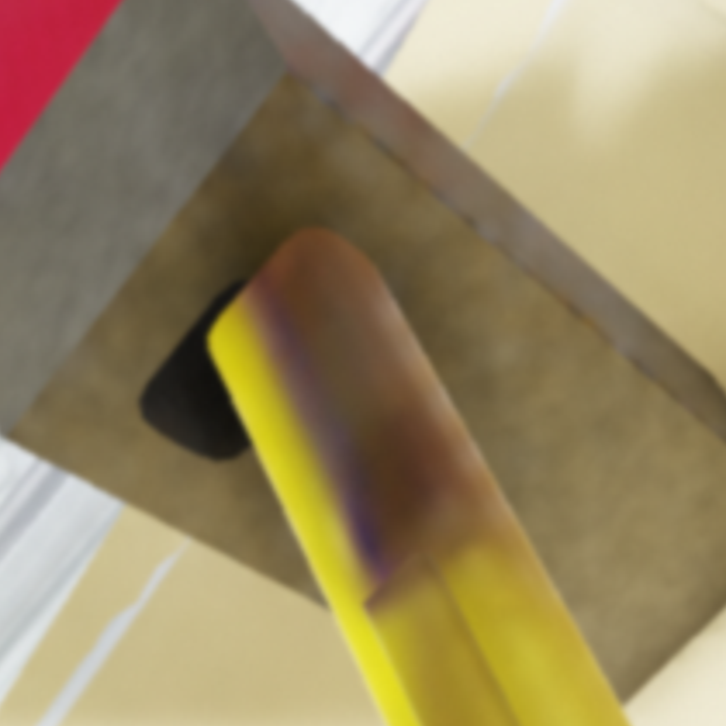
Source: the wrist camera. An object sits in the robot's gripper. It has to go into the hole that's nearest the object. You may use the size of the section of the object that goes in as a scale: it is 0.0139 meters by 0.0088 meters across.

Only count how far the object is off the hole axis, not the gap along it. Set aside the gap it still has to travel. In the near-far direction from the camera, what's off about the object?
It's too near the camera.
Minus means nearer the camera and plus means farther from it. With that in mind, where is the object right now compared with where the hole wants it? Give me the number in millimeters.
-5 mm
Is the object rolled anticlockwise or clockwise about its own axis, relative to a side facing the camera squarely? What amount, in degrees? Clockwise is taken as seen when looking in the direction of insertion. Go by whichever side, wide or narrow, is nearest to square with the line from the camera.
25.5° anticlockwise
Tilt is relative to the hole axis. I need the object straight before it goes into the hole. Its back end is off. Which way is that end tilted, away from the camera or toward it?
Away from the camera.
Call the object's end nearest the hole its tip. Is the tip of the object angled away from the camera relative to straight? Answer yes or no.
no
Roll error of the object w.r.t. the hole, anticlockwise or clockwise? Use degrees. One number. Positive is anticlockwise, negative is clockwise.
-0.3
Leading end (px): (284, 293)
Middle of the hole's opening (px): (235, 374)
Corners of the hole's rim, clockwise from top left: (242, 263), (344, 335), (228, 473), (123, 413)
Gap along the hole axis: 0.001 m
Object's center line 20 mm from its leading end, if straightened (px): (363, 440)
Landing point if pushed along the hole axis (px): (280, 286)
